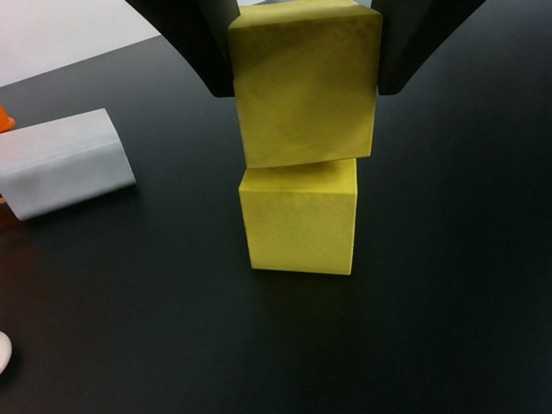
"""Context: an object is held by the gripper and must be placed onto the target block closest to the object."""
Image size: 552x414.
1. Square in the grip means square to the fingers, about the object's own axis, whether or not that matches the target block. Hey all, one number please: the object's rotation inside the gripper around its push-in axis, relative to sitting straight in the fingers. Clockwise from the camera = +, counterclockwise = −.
-7.4°

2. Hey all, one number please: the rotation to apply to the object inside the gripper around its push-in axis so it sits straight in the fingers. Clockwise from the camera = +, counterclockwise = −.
7.4°

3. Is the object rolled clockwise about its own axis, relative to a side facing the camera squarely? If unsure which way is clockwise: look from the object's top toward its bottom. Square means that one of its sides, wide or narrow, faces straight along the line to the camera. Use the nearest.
No

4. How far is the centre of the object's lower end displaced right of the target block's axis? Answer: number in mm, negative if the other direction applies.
0.1

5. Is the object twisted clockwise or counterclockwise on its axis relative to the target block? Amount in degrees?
Counterclockwise, 14.0°

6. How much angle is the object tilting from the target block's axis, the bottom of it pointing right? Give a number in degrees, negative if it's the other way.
-0.1

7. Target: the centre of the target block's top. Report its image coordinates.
[301, 159]

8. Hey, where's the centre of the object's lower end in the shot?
[300, 136]

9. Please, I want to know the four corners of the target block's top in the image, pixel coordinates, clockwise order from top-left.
[259, 134], [355, 135], [357, 191], [236, 188]

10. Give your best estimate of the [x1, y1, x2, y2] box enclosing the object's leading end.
[244, 109, 372, 171]

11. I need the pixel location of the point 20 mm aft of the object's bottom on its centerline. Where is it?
[298, 69]

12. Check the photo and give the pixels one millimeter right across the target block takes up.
3.1

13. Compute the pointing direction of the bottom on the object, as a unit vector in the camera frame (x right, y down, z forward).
[0.07, 0.80, 0.60]

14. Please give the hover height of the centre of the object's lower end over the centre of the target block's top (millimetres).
8.1 mm

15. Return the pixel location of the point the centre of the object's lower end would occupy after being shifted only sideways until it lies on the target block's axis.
[300, 136]

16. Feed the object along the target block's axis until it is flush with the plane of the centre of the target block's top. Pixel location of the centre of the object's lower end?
[301, 159]

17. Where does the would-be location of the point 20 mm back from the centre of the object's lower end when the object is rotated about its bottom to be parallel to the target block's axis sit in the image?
[298, 69]
